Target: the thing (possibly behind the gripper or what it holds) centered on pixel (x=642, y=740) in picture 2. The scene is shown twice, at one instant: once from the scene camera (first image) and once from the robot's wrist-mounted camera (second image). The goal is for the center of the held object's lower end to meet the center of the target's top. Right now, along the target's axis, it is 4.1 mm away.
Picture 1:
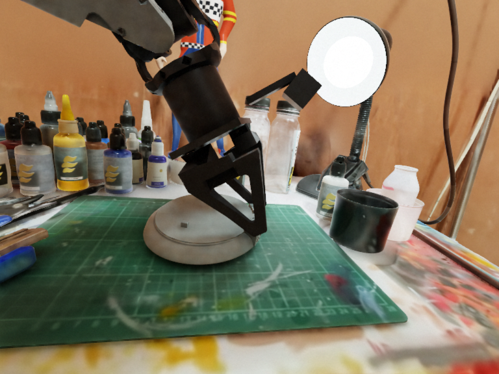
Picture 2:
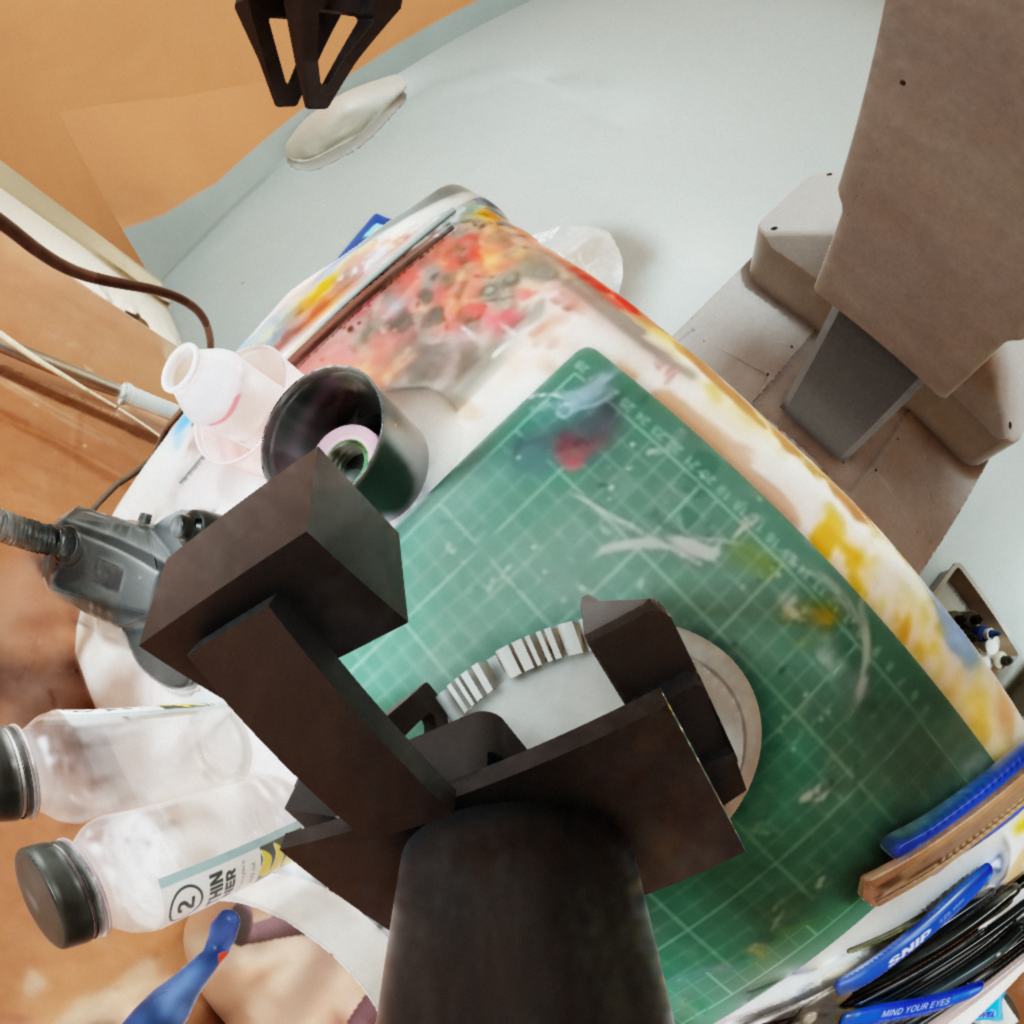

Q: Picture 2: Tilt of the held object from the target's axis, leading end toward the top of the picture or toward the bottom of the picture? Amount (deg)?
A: 0°
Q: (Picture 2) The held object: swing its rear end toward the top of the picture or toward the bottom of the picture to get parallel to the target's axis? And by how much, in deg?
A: 0°
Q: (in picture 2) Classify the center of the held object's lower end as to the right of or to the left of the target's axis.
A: Left
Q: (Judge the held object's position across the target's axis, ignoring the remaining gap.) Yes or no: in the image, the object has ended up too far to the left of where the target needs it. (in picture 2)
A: Yes
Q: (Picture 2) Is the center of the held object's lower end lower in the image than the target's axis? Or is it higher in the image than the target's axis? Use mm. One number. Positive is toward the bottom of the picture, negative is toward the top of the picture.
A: +12.2
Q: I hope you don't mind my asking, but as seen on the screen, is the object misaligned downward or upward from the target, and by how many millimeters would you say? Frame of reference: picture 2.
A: Downward, 12.2 mm
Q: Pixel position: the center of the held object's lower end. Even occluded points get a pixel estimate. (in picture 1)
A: [206, 224]
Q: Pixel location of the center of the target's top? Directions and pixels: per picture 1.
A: [199, 239]
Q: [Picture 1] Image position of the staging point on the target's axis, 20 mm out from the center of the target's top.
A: [200, 221]
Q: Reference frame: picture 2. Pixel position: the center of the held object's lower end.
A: [583, 770]
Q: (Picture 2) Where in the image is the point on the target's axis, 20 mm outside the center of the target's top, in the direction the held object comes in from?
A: [642, 751]
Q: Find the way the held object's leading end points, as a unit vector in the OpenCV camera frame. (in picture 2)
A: [0.26, 0.21, 0.94]
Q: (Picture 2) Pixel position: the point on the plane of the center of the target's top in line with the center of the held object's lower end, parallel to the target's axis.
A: [584, 767]
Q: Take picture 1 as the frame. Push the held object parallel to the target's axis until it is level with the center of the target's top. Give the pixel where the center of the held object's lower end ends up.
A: [206, 227]
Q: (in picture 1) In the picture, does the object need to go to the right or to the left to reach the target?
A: It needs to go to the left.
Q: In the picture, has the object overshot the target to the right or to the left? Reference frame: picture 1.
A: It has overshot to the right.
